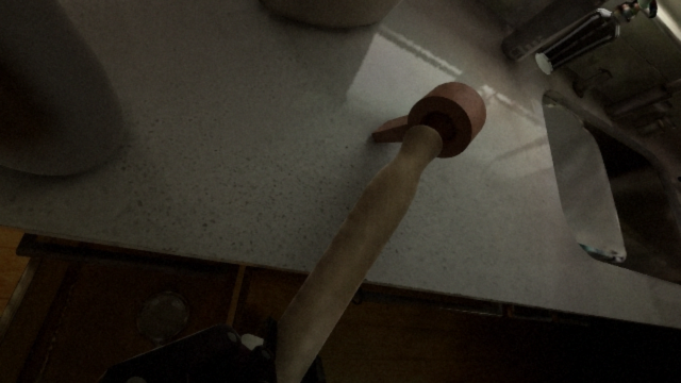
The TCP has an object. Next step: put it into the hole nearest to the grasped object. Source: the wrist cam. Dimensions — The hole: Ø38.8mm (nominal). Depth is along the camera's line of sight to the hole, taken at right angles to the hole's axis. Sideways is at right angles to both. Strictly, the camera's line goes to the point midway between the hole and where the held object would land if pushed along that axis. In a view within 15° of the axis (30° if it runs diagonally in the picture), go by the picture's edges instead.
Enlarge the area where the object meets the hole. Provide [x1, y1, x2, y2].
[300, 110, 470, 280]
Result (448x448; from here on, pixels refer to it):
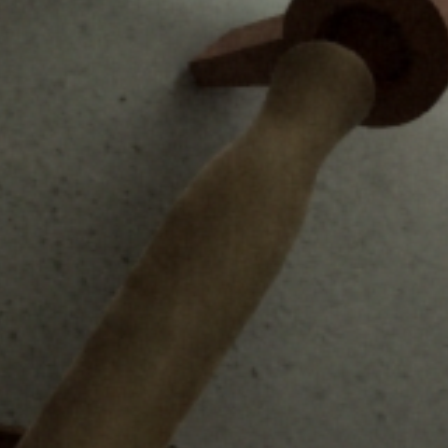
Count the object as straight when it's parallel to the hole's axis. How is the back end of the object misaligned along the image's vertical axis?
Tilted down
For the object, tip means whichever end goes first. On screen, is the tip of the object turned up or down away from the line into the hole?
up
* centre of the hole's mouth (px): [360, 51]
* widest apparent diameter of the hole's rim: 101 px
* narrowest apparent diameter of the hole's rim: 87 px
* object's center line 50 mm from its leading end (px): [272, 165]
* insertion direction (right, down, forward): [0.64, -0.57, 0.52]
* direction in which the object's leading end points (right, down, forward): [0.53, -0.68, 0.50]
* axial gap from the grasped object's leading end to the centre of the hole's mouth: 0.0214 m
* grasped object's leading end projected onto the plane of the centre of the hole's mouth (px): [354, 53]
